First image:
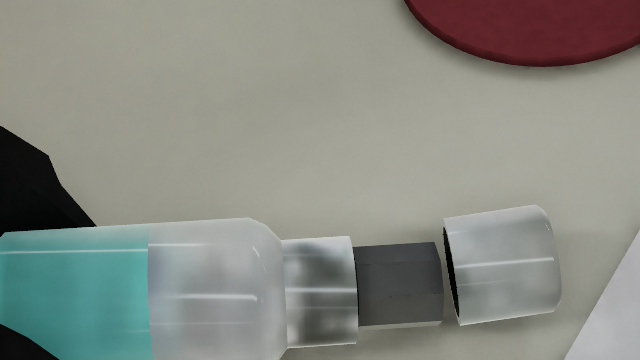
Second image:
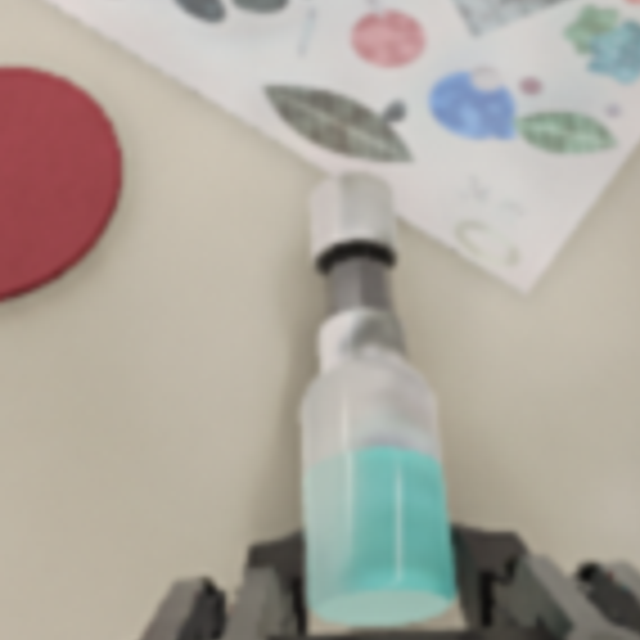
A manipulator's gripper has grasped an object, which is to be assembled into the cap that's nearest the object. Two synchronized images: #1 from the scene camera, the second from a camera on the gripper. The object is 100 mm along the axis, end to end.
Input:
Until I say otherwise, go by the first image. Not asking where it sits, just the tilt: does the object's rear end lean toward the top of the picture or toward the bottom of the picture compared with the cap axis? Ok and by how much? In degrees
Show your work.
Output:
Leading end at [435, 283]
50 mm back along its center line: [221, 297]
If it were straight, that would be at [226, 315]
The difference has a component of 17.7 px toward the top of the picture
At about 4.3 px/mm, that's 17.7 / 4.3 = 4.1 mm
Its rear end leans asin(4.1 / 50) = 5° that way, so its leading end points toward the bottom of the picture
Answer: 5° up
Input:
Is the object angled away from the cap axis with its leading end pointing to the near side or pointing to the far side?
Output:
far side
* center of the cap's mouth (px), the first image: [451, 271]
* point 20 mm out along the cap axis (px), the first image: [365, 284]
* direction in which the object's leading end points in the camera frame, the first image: [1.00, -0.06, 0.07]
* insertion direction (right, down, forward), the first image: [0.99, -0.15, -0.05]
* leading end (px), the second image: [358, 278]
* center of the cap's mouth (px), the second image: [355, 261]
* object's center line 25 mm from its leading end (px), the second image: [363, 350]
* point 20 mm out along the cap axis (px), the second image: [360, 323]
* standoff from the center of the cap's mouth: 3.8 mm
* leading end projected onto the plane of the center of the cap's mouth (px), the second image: [357, 267]
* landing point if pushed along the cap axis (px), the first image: [451, 281]
